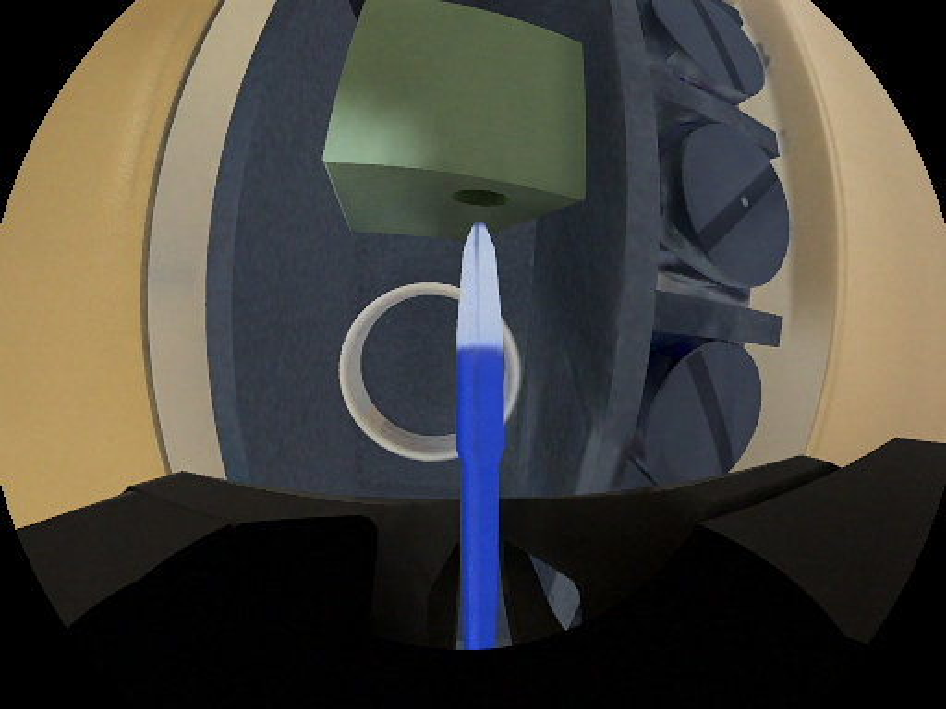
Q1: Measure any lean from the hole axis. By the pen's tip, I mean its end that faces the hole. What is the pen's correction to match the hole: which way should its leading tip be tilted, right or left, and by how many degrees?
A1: Right, 4.3 degrees
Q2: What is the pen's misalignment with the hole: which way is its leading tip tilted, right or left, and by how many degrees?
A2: Left, 4.3 degrees
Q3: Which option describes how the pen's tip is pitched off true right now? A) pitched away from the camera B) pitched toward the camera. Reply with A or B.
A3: A
